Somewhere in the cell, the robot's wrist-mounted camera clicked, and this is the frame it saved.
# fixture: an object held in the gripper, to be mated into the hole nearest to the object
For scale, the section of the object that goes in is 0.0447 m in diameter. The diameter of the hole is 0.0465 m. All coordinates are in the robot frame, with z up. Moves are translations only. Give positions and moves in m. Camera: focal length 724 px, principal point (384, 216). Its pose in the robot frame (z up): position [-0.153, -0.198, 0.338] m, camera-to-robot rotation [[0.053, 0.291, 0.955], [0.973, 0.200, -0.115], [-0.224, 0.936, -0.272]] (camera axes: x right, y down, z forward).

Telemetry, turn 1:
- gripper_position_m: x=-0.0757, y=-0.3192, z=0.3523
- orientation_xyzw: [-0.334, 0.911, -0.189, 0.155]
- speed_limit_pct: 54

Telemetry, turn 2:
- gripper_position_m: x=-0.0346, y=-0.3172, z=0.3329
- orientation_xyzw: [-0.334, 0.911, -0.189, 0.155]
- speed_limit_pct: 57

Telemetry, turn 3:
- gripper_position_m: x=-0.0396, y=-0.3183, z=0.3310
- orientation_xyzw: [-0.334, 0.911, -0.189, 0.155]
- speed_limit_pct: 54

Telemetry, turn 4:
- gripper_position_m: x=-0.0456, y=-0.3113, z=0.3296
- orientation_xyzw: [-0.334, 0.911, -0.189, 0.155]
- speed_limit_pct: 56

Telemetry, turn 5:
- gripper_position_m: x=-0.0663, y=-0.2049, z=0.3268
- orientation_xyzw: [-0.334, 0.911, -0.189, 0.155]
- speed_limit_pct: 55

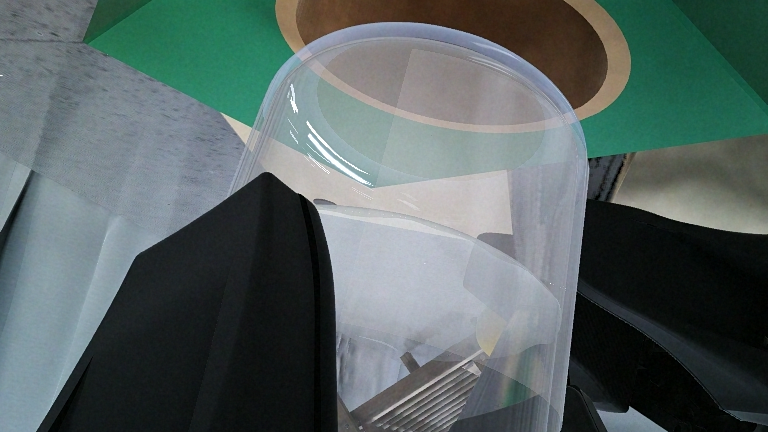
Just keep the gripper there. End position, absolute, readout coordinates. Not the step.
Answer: x=-0.0663, y=-0.2049, z=0.3268
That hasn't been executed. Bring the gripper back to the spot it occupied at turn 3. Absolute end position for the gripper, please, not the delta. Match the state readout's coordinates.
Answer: x=-0.0396, y=-0.3183, z=0.3310
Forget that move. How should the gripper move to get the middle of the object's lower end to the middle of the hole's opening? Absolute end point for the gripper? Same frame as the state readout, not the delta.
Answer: x=-0.0626, y=-0.2046, z=0.3147
